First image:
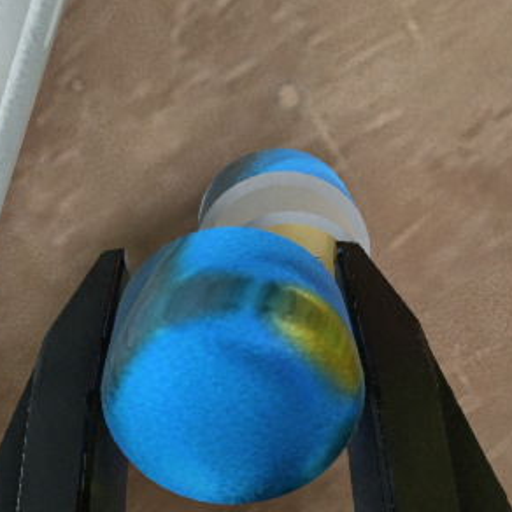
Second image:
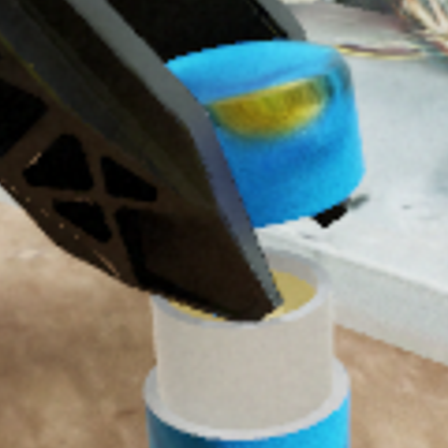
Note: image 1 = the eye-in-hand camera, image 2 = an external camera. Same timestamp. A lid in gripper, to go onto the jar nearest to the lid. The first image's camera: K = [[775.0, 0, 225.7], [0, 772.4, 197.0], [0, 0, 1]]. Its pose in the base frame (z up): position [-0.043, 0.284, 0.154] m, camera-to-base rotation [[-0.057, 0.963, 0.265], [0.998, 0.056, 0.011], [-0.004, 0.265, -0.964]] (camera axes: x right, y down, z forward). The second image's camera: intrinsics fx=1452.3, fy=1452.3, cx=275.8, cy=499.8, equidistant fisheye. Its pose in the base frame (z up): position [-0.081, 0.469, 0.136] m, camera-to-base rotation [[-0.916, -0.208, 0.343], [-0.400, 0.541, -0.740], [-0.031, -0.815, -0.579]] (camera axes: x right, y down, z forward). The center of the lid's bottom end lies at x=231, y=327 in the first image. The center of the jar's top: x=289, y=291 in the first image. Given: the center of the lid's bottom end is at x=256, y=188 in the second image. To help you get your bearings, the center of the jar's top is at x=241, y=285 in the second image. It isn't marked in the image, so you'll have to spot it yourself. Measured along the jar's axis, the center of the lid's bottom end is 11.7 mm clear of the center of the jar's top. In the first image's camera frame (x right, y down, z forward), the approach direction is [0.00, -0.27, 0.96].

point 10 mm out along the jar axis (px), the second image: x=238, y=224
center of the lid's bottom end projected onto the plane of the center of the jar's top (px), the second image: x=258, y=259
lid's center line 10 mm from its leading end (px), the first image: x=232, y=367
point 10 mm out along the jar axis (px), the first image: x=294, y=317
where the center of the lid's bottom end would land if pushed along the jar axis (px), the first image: x=231, y=296
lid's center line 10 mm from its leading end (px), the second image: x=245, y=126

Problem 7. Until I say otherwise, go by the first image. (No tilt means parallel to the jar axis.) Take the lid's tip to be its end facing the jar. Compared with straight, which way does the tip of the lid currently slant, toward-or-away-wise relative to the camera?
Toward the camera
